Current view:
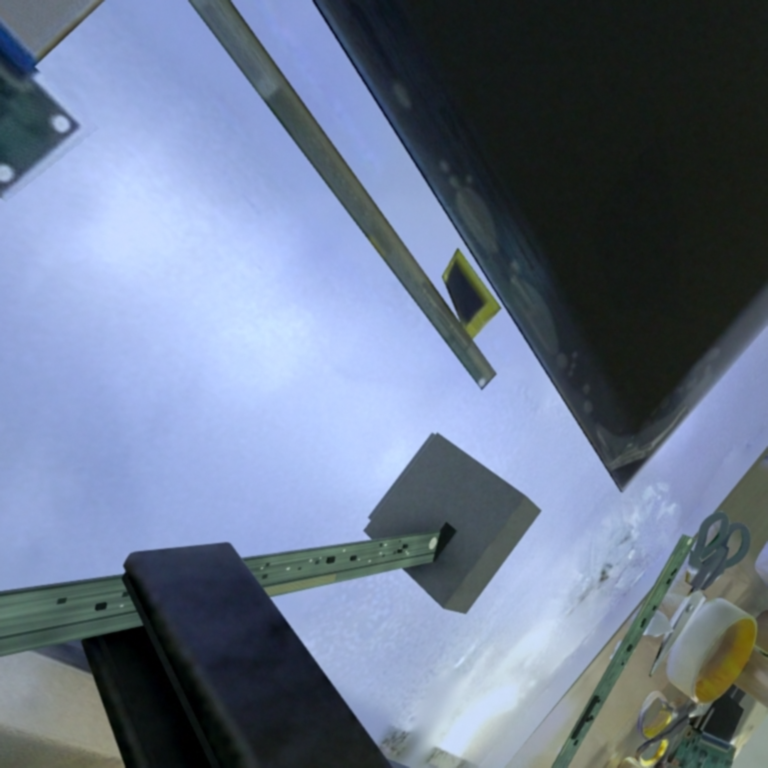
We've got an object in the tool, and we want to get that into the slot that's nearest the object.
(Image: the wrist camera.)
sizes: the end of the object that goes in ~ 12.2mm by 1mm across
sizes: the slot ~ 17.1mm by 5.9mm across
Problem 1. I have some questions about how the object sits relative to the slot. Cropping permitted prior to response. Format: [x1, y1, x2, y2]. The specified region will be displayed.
[370, 490, 470, 590]
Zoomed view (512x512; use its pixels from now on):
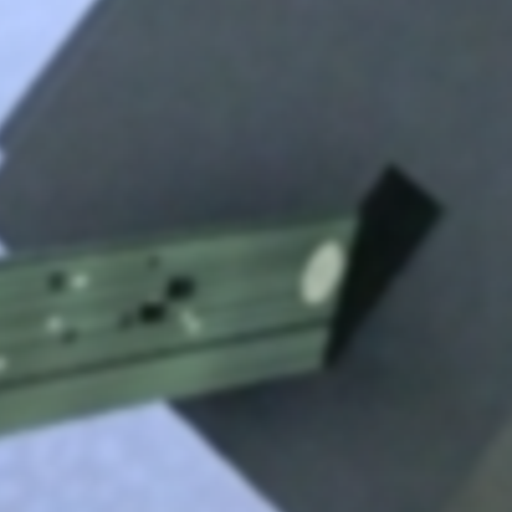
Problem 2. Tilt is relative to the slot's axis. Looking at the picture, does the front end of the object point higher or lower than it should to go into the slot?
higher
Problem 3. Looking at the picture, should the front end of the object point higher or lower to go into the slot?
lower
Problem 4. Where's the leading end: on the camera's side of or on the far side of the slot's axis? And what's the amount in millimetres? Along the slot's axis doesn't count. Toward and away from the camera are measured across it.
Camera's side, 0.8 mm
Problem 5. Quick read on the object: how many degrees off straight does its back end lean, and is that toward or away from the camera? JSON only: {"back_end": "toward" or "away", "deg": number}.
{"back_end": "away", "deg": 2}
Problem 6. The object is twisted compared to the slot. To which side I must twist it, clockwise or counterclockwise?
Clockwise
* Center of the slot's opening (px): (351, 274)
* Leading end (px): (334, 286)
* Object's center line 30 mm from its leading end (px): (105, 327)
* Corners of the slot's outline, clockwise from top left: (390, 161), (446, 208), (311, 389), (258, 339)
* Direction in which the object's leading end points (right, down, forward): [0.59, 0.13, 0.80]
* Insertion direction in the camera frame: [0.45, 0.40, 0.80]
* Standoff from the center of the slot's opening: 3.8 mm
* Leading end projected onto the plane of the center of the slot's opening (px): (352, 295)
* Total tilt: 17°
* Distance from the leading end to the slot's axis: 1.6 mm
